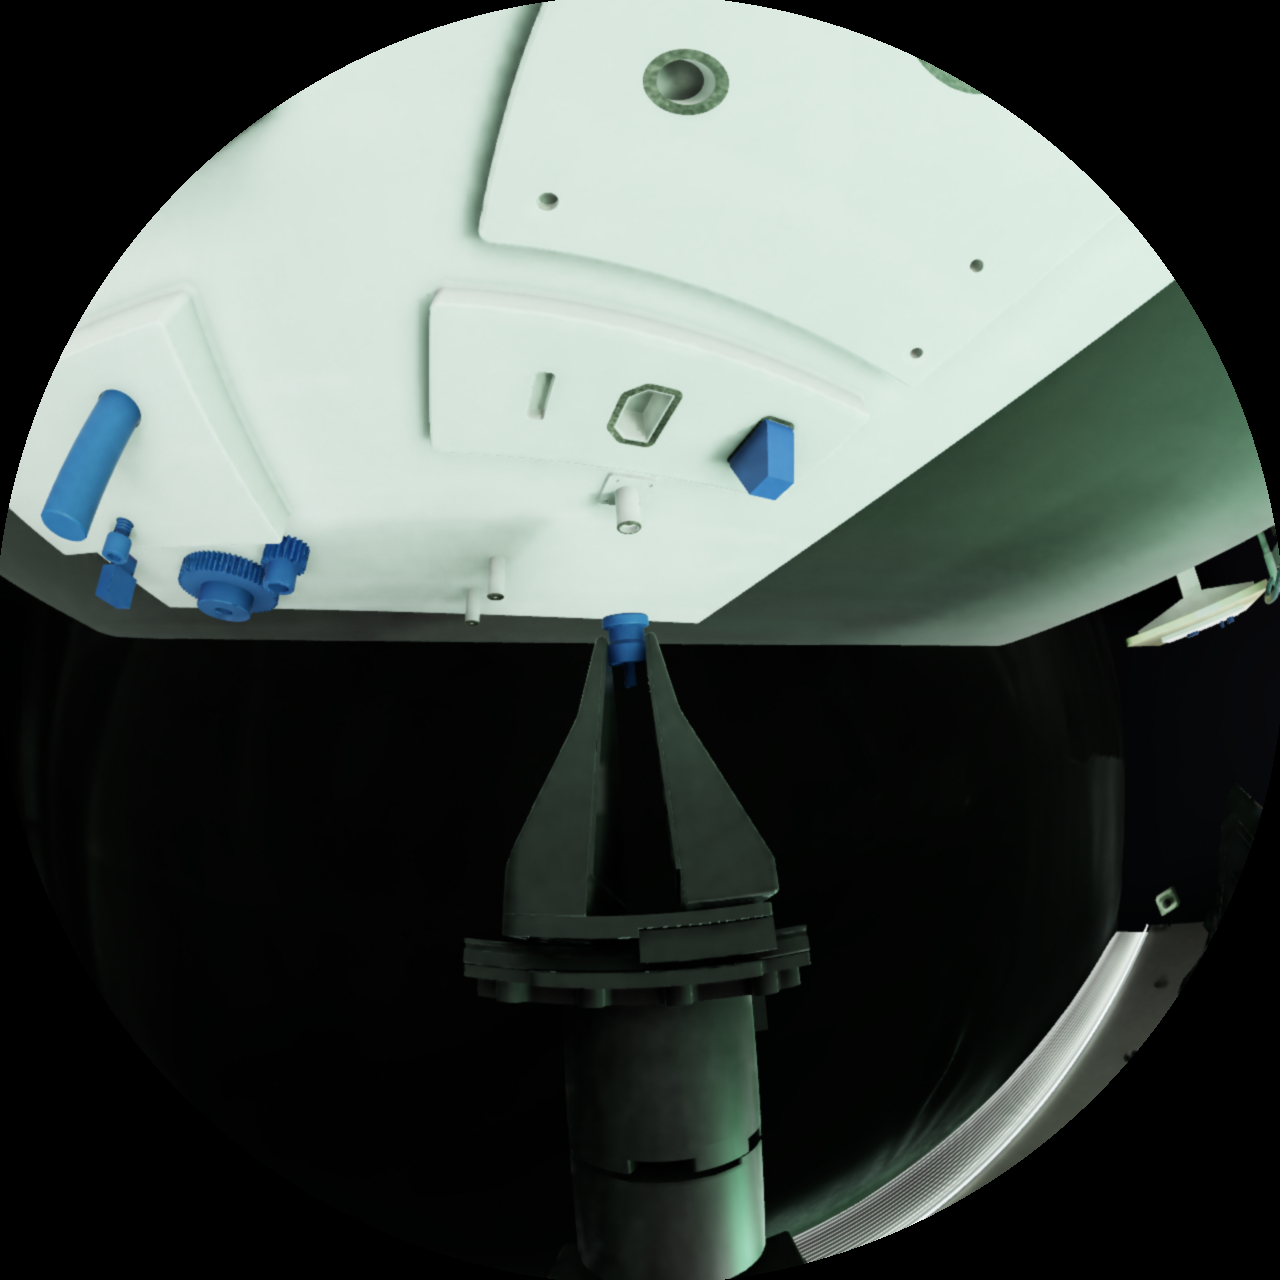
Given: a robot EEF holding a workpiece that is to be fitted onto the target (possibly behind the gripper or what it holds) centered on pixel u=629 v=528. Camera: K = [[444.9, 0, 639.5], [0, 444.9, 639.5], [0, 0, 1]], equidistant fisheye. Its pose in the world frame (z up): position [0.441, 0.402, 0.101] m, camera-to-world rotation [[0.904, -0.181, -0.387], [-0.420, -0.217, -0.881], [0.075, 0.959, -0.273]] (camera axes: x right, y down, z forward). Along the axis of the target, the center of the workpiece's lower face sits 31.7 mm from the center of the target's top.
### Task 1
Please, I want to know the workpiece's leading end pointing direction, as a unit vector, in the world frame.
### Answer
[0.04, 0.13, -0.99]
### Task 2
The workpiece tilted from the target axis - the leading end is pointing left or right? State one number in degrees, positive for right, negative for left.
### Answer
-1
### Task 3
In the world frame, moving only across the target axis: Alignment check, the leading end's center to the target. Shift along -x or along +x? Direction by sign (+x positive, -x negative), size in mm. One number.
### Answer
3.1
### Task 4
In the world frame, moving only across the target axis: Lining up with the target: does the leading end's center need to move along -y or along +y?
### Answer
-y
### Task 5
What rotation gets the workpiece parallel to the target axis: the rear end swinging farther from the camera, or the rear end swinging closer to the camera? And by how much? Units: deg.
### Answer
8° closer
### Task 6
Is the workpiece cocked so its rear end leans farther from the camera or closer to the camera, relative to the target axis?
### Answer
farther
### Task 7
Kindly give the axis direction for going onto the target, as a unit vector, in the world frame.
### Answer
[0.00, 0.00, -1.00]
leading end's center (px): (624, 616)
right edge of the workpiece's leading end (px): (648, 614)
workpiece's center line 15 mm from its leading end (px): (629, 664)
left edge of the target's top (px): (616, 529)
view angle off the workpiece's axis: 79°
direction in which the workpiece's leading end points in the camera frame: [-0.09, -0.99, 0.14]
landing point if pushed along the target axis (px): (618, 528)
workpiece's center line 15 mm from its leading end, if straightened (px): (628, 663)
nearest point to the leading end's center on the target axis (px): (636, 616)
